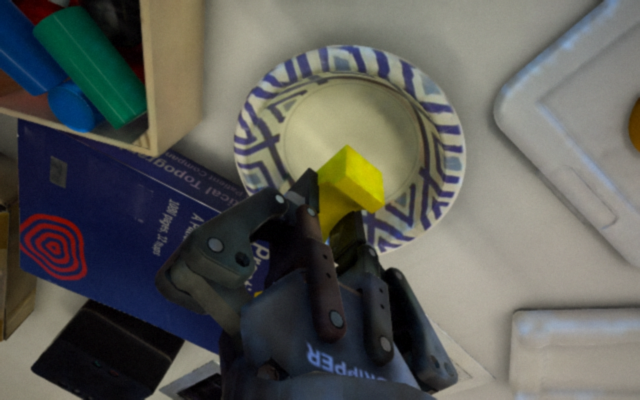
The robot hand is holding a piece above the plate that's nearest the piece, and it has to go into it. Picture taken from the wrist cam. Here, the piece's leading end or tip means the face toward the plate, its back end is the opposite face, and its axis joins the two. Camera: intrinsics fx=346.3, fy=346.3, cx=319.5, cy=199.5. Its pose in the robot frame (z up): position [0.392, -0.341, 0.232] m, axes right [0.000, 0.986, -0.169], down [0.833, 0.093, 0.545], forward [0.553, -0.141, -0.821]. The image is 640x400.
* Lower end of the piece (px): x=330, y=187
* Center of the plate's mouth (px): x=342, y=173
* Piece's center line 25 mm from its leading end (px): x=327, y=214
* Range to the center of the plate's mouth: 22.8 cm
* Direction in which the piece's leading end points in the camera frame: [0.08, -0.65, 0.76]
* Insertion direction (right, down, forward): [0.17, -0.55, 0.82]
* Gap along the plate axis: 16.8 mm
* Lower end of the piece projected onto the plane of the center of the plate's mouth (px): x=334, y=174
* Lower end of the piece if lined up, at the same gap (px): x=339, y=186
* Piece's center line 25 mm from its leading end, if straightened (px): x=324, y=210
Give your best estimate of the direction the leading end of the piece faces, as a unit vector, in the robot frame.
[-0.12, -0.09, -0.99]
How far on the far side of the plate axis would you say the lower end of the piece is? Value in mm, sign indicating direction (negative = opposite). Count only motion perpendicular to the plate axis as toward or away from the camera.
2.3
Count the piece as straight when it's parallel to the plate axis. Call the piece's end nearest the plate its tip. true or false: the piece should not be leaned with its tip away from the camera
false
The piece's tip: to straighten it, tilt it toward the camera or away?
Away, by 6.0°.
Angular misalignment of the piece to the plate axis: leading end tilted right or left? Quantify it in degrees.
Left, 6.4 degrees
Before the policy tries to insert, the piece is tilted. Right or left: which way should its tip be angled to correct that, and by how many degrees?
Right, 6.4 degrees
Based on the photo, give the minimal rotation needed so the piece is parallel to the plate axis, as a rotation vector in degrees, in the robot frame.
[5, -7, 0]
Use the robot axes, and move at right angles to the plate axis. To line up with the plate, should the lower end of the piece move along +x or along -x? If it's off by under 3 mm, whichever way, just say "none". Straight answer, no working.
none
